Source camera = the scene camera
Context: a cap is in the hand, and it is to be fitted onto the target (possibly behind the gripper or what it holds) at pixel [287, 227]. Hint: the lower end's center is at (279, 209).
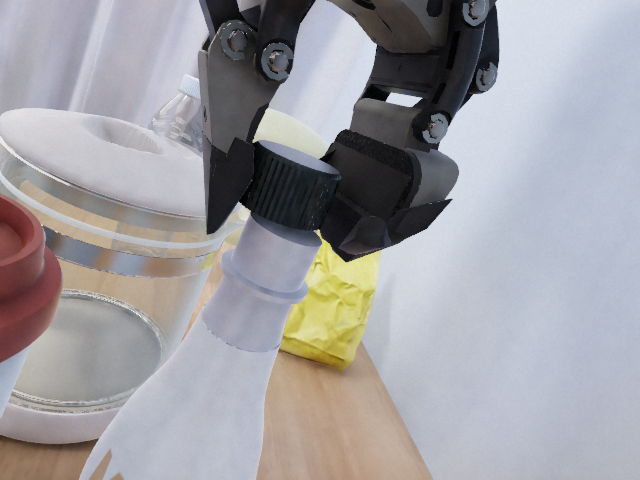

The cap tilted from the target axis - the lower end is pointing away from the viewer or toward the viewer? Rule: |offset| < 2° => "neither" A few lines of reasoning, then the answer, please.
If it were straight, the cap would be seen about 75° from end-on
It's seen about 74° from end-on
Its upper end leans 75 - 74 = 1° toward the viewer, so its lower end points away from the viewer
Answer: neither

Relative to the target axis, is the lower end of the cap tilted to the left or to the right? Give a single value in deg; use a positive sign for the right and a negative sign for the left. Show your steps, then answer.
Lower end at (279, 209)
10 mm back along its center line: (289, 183)
If it were straight, that would be at (291, 183)
The difference has a component of 1.5 px to the left
At about 2.98 px/mm, that's 1.5 / 2.98 = 0.5 mm
Its upper end leans asin(0.5 / 10) = 3° that way, so its lower end points to the right
Answer: 3

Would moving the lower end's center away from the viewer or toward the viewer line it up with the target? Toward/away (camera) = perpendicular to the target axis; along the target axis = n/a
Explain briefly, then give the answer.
Lower end at (279, 209), target at (287, 227)
Gap along the axis ≈ 2.8 mm
Pushed straight on, it lands at (276, 217)
Its miss has a component of 4.6 px away from the viewer
Scale that way ≈ 0.81 px/mm
Offset = 4.6 / 0.81 = 5.7 mm
Answer: toward
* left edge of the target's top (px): (250, 210)
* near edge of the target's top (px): (282, 238)
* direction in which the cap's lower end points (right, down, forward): [-0.37, 0.88, 0.30]
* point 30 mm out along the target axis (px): (325, 143)
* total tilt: 3°
